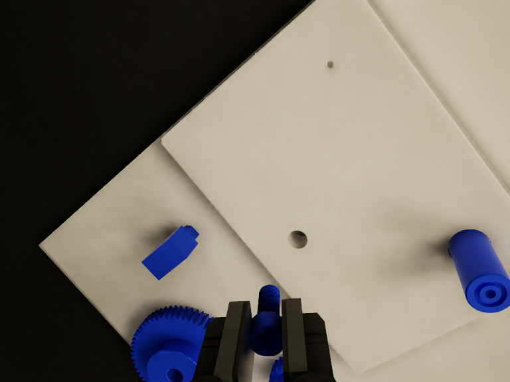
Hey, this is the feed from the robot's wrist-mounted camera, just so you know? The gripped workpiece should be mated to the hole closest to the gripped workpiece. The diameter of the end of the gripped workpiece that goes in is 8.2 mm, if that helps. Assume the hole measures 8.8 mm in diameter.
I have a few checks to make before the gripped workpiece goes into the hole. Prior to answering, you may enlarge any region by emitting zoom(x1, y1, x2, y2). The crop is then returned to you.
zoom(180, 180, 360, 360)
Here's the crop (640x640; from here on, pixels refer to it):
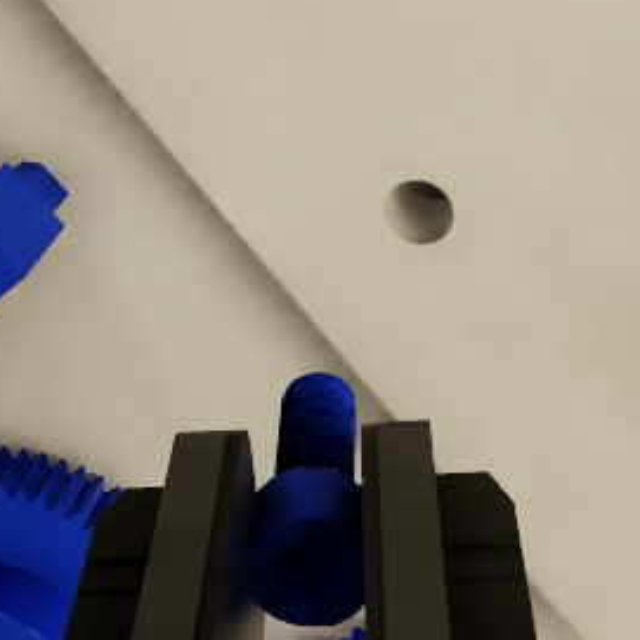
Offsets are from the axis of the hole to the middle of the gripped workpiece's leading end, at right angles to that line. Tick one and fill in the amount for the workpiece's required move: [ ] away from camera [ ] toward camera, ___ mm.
Toward camera, 6.7 mm
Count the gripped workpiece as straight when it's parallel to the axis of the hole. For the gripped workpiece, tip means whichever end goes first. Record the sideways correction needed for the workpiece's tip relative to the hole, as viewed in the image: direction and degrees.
Right, 10°
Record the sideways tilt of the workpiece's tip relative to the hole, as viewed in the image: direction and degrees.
Left, 10°
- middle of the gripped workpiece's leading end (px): (318, 403)
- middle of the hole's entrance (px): (417, 213)
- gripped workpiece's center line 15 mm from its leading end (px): (314, 486)
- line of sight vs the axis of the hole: 27°
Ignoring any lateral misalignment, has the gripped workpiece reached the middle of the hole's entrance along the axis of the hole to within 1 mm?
no
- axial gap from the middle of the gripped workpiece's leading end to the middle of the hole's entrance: 38.1 mm
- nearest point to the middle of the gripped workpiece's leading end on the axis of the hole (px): (365, 366)
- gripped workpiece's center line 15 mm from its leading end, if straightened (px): (288, 483)
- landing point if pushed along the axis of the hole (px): (378, 246)
